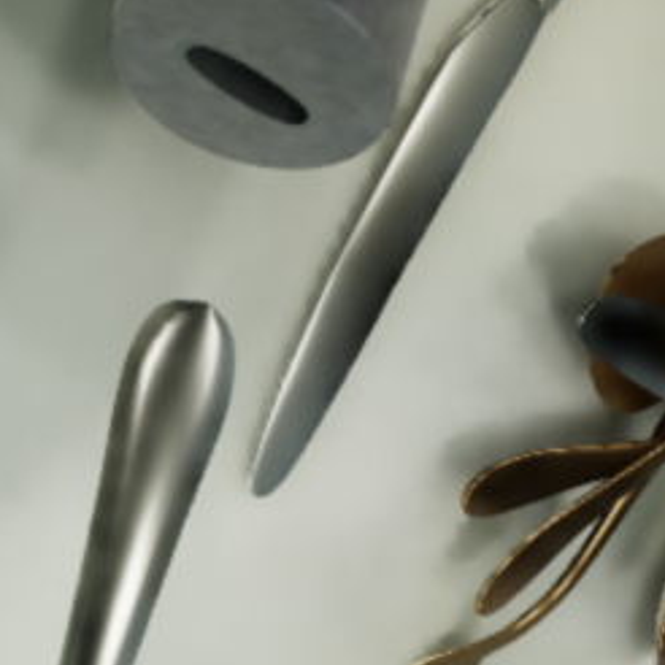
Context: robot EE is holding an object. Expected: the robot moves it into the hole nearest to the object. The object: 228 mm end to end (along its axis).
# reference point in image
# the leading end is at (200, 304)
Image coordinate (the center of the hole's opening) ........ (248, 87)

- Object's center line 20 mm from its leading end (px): (162, 442)
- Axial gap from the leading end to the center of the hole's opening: 28.0 mm
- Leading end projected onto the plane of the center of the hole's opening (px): (256, 109)
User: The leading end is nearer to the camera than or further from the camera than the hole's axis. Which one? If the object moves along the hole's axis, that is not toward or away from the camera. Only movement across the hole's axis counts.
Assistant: Further
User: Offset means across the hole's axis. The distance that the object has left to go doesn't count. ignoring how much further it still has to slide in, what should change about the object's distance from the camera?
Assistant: make it closer
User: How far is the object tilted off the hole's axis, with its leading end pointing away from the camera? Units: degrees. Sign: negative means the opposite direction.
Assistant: 1.0
